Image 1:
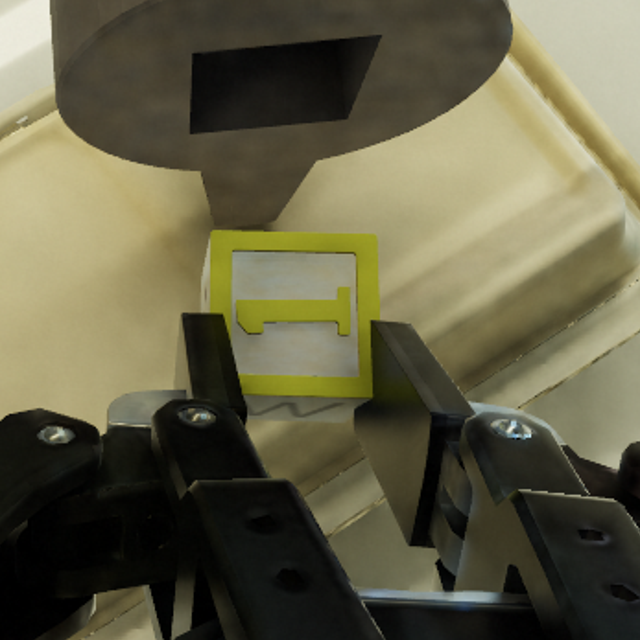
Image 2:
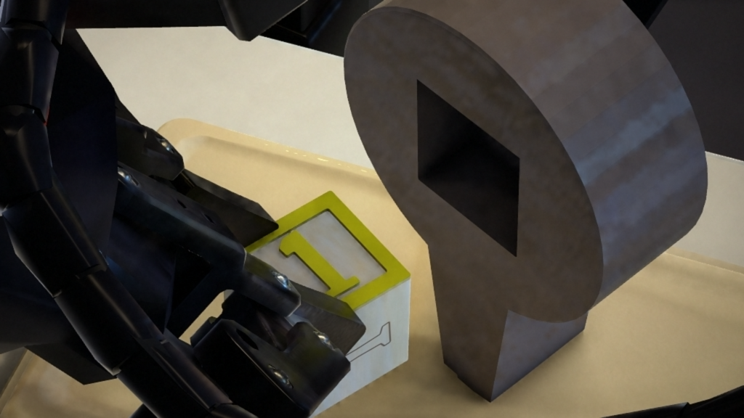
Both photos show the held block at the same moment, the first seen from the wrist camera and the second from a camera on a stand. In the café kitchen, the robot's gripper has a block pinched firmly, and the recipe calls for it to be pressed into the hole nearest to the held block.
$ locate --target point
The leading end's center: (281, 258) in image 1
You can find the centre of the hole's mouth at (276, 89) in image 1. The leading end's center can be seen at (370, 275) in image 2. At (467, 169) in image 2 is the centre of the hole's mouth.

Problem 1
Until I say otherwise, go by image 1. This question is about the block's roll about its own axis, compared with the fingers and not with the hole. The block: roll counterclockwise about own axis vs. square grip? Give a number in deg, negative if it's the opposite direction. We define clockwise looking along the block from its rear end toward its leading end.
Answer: +3
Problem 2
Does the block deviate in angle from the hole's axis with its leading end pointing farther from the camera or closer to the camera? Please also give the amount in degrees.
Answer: Farther, 2°
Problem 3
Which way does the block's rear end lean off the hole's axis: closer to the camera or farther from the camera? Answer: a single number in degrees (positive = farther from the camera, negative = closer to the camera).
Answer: -2
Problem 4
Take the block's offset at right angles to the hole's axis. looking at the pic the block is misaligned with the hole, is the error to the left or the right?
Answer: to the left
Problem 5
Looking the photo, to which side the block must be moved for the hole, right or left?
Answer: Right
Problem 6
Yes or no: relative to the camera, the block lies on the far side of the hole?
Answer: Yes
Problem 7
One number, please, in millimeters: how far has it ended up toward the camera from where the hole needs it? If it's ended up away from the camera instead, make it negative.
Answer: -13 mm
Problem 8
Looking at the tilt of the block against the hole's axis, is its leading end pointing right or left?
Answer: Right
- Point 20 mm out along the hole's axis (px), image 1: (289, 191)
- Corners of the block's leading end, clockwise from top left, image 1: (210, 230), (377, 233), (342, 282), (200, 278)
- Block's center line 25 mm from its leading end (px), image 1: (282, 387)
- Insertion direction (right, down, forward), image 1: [-0.07, -0.97, 0.24]
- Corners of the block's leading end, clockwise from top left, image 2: (330, 189), (411, 274), (408, 360), (331, 276)
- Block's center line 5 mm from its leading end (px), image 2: (351, 286)
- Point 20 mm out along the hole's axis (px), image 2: (400, 217)
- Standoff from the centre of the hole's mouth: 28 mm
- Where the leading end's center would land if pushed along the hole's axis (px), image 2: (464, 206)
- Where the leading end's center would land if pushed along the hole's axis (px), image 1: (265, 120)
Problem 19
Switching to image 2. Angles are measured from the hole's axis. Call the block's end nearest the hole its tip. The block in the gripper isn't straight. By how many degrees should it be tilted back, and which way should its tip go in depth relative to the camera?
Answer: 2°, tip away from the camera
